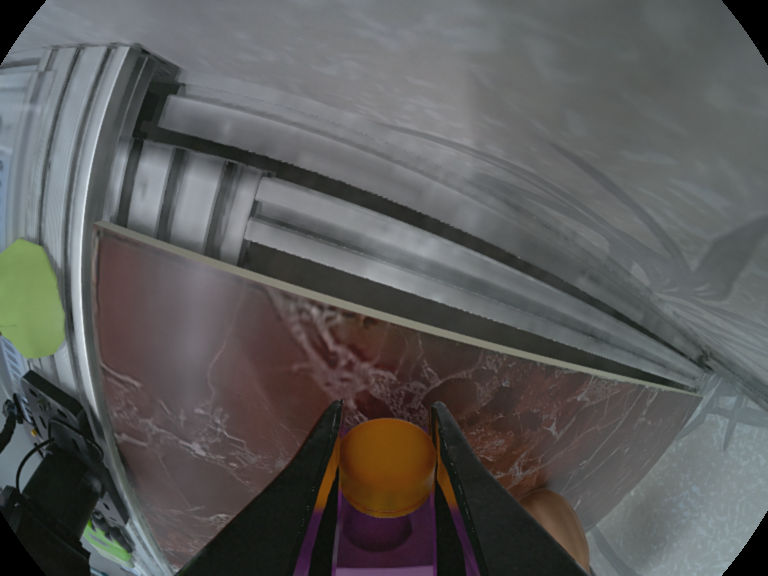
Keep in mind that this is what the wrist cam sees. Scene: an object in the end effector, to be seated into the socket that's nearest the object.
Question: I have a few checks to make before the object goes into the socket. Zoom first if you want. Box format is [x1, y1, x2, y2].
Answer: [330, 396, 510, 576]
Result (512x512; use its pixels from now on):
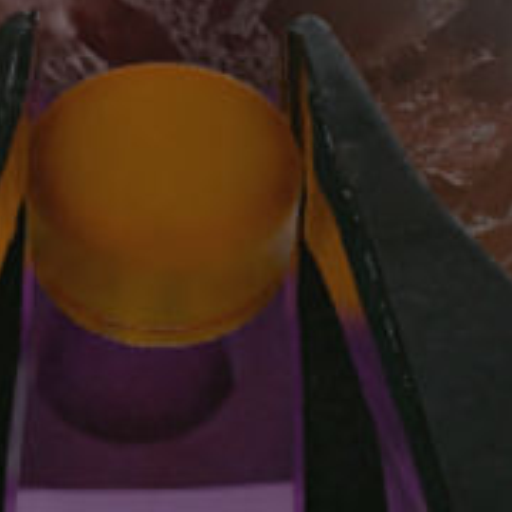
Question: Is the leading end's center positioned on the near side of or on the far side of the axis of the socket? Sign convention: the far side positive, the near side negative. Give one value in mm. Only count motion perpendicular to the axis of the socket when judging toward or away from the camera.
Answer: -3.5
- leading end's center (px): (160, 241)
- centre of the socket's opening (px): (133, 354)
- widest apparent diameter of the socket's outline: 210 px
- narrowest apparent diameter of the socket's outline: 170 px
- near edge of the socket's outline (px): (132, 443)
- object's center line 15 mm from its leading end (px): (163, 162)
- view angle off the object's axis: 36°
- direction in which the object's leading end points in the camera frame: [-0.01, 0.95, 0.31]
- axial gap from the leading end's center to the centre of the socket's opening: 38.4 mm
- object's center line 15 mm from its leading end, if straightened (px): (162, 165)
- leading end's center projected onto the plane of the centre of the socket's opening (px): (157, 373)
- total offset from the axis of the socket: 5.0 mm
